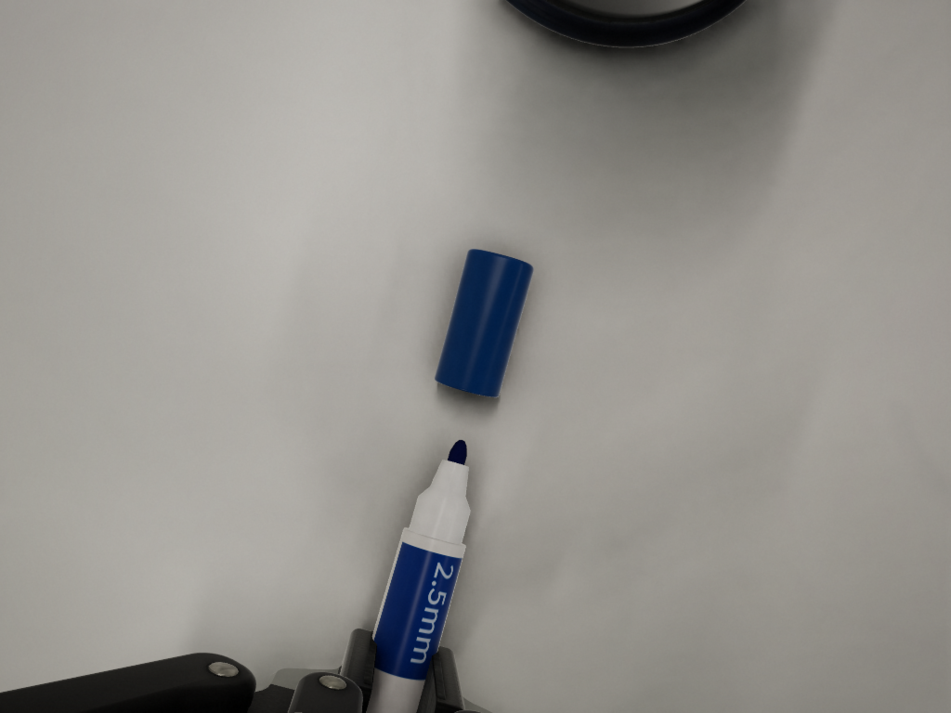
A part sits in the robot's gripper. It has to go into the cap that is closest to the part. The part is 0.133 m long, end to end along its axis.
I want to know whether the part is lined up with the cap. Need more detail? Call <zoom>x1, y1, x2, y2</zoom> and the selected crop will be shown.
<zoom>370, 330, 620, 580</zoom>
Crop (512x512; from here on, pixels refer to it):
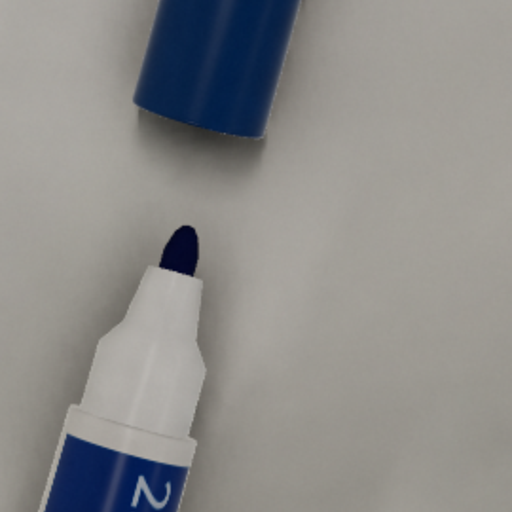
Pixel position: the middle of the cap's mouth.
(197, 120)
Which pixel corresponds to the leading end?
(189, 225)
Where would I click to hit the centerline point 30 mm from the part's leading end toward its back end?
(119, 473)
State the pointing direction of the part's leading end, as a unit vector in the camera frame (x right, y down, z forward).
[0.27, -0.94, 0.20]
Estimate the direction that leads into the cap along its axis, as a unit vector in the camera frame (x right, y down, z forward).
[0.26, -0.96, -0.05]
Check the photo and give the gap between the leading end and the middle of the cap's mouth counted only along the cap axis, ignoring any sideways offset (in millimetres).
12.9 mm
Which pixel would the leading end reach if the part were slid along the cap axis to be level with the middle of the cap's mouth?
(217, 122)
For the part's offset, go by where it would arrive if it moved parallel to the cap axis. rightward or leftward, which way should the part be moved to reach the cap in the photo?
leftward
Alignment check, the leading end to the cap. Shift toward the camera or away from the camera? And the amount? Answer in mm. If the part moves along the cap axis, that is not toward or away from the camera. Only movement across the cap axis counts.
Can't tell exactly from this view: somewhere between 9.0 mm toward and 2.0 mm away. A closer look or another angle would help.
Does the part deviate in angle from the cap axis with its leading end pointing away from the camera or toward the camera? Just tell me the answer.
away
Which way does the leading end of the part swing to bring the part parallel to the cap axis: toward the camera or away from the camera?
toward
